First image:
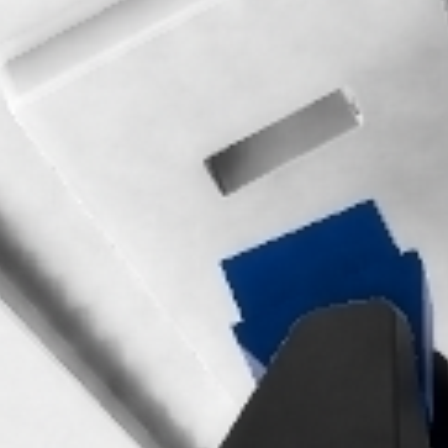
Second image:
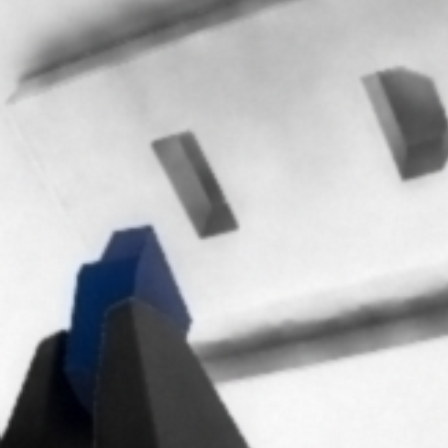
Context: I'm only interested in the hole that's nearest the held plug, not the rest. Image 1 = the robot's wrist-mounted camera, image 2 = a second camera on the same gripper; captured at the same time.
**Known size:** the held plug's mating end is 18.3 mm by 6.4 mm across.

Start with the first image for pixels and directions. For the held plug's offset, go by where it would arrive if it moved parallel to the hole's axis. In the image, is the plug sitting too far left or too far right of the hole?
Left

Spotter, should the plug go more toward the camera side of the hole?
No

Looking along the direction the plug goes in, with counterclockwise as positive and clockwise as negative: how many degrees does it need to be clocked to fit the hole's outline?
5.9°

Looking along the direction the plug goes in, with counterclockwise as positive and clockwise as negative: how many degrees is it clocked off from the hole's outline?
-5.9°

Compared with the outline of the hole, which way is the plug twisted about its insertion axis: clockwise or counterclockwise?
It's twisted clockwise.
